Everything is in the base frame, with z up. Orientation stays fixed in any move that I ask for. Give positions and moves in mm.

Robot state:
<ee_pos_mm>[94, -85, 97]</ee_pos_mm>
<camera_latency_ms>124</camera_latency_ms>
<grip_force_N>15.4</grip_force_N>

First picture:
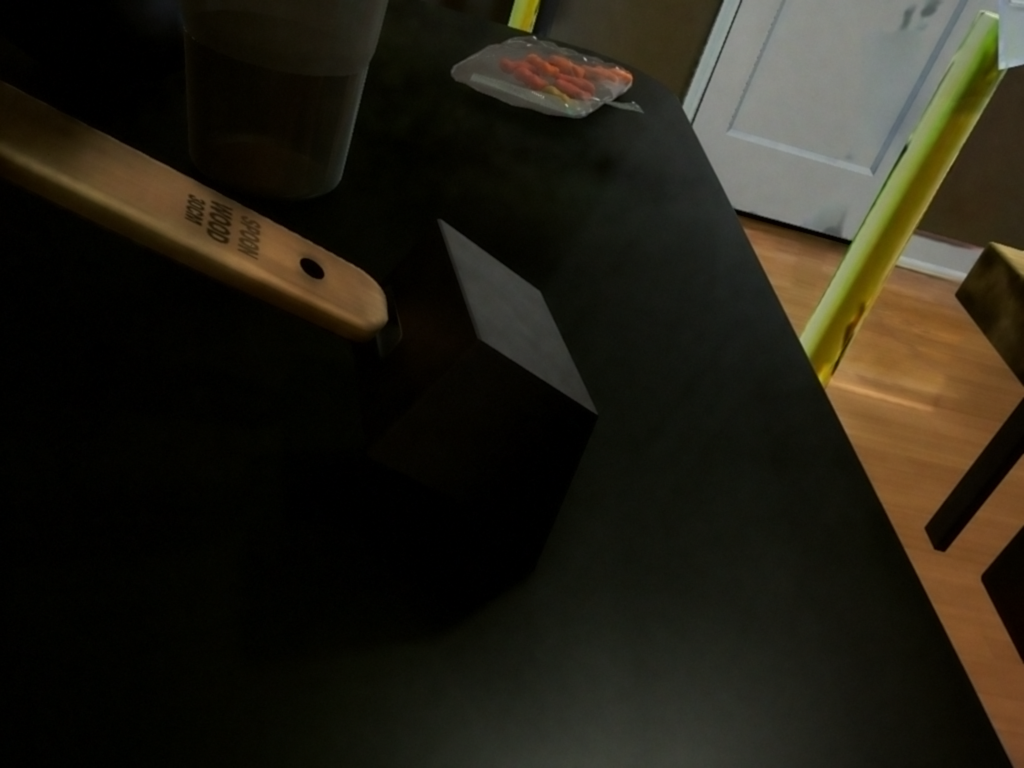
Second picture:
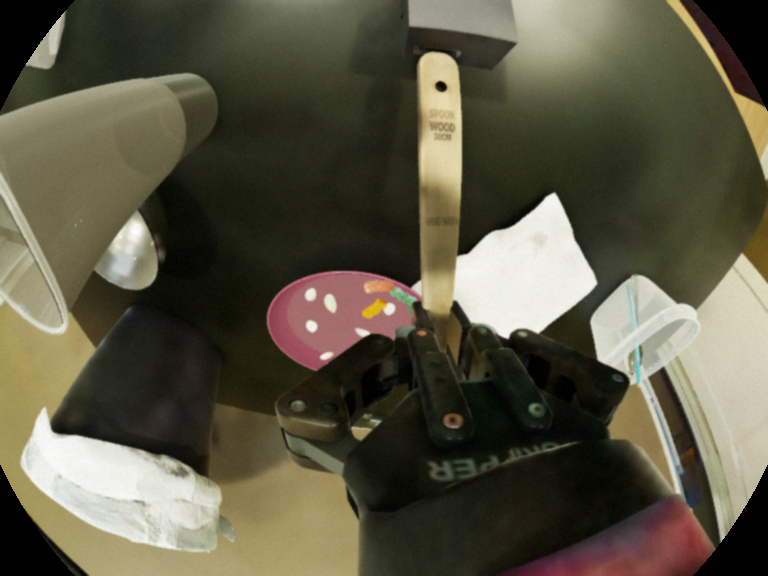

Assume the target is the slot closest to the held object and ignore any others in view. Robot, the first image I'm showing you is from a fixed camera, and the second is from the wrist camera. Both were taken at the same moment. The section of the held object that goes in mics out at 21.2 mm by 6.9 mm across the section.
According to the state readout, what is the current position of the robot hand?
[94, -85, 97]
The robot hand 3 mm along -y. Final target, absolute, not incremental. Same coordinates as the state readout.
[94, -88, 97]
